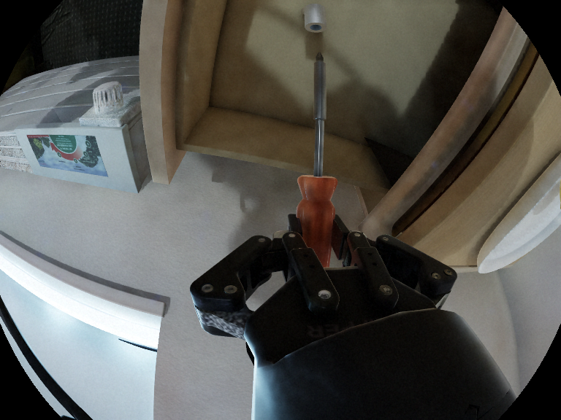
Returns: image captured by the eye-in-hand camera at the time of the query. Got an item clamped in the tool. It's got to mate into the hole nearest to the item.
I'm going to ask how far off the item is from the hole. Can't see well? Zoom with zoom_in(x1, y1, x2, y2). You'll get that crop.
zoom_in(270, 0, 370, 100)
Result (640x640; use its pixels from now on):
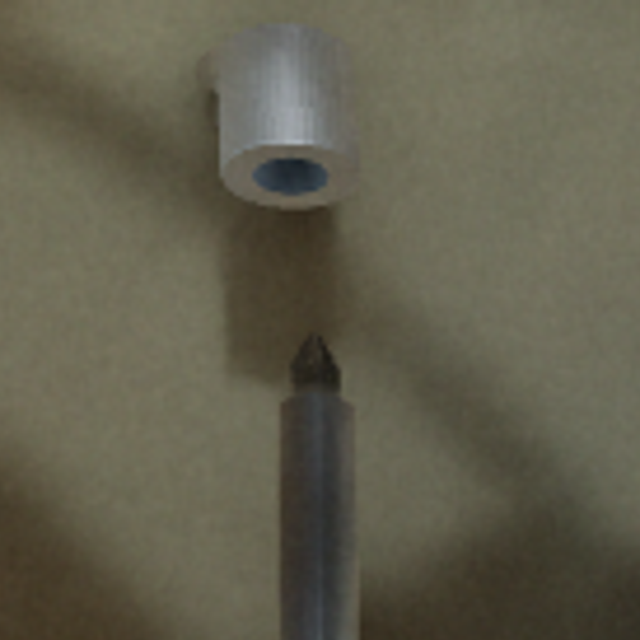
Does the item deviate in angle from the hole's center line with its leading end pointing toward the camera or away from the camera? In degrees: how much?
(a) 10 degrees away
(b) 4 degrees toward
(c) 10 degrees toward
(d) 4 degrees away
d
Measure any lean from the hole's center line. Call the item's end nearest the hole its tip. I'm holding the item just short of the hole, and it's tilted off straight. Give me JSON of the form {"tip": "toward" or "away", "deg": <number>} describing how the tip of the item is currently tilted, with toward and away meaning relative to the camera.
{"tip": "away", "deg": 4}
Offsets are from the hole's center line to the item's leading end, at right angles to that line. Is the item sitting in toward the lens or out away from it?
in
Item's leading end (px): (314, 334)
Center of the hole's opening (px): (290, 176)
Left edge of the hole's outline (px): (252, 176)
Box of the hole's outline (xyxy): [252, 158, 329, 194]
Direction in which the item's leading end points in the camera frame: [0.02, -0.97, -0.24]
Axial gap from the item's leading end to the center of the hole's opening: 3.0 cm
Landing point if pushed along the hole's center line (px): (306, 150)
